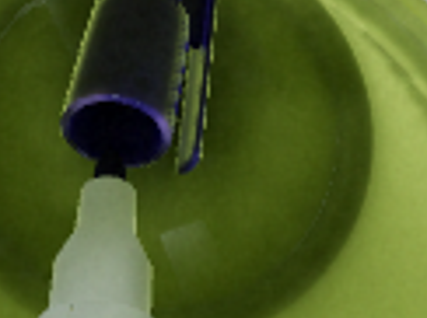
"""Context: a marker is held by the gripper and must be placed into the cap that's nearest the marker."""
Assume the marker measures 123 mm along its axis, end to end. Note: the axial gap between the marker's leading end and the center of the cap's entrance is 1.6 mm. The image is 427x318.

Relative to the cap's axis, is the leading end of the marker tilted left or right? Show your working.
Leading end at x=112, y=150
20 mm back along its center line: x=102, y=271
If it were straight, that would be at x=85, y=270
The difference has a component of 16.9 px right
At about 7.94 px/mm, that's 16.9 / 7.94 = 2.1 mm
Its tail end leans asin(2.1 / 20) = 6° that way, so its leading end points left
Final answer: Left
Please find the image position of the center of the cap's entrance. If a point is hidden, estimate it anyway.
x=115, y=134
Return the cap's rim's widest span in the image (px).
96 px
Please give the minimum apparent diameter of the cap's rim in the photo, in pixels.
61 px
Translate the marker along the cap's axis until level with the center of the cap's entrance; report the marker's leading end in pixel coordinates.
x=113, y=141
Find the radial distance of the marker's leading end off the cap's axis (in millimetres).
1.7 mm
